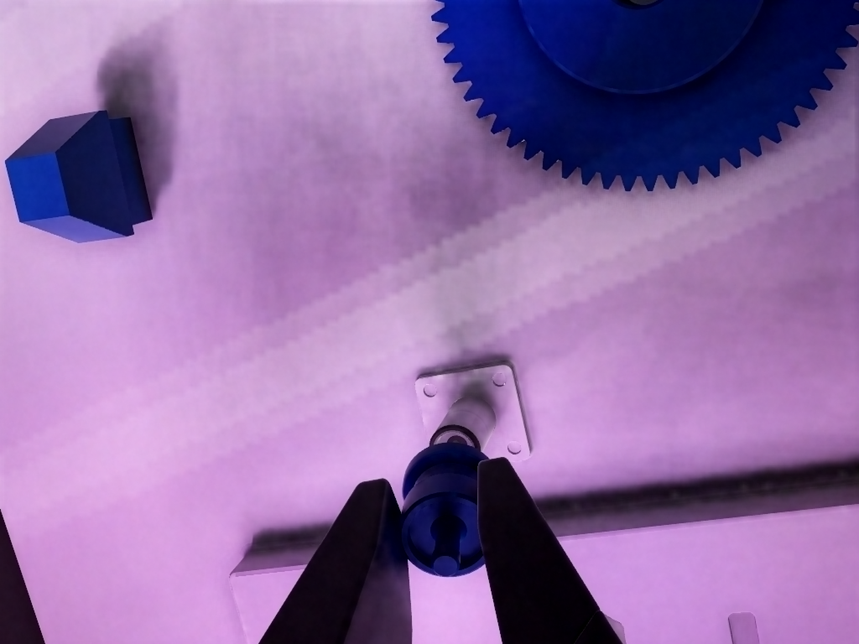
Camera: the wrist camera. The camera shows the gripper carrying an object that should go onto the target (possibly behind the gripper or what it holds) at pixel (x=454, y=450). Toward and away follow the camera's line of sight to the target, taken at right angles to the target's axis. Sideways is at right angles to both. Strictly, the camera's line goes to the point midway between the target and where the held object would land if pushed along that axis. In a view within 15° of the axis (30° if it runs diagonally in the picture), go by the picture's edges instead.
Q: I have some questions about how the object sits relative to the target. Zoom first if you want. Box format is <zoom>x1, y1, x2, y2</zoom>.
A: <zoom>310, 410, 540, 640</zoom>
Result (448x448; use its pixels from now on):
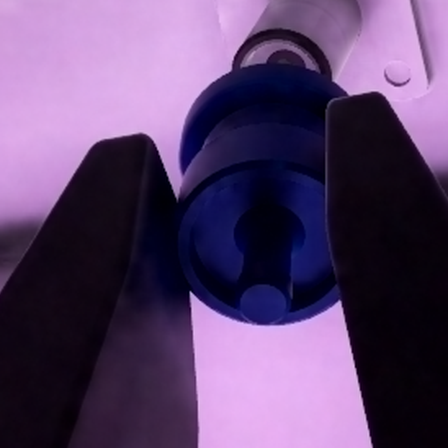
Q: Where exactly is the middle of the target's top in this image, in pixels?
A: (280, 79)
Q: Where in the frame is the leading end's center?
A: (275, 142)
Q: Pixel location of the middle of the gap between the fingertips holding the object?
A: (246, 168)
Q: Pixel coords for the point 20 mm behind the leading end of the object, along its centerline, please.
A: (265, 286)
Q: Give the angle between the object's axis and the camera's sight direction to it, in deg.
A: 29°
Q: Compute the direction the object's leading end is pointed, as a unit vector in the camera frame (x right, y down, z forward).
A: [0.06, -0.34, 0.94]
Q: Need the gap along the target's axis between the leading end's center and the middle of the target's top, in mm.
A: 8.1 mm
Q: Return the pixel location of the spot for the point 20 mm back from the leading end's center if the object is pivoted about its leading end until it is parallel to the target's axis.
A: (214, 258)
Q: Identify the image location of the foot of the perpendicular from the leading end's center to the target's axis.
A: (258, 118)
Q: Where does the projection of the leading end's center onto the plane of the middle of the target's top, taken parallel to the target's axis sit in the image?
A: (296, 103)
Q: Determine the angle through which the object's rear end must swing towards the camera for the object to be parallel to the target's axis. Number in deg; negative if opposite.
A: 0
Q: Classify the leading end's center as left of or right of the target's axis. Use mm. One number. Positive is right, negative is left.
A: +2.0
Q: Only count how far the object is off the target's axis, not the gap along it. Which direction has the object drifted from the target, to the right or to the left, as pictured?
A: It has drifted to the right.
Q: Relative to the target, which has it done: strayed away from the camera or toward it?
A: away
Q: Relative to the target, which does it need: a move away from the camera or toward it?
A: toward
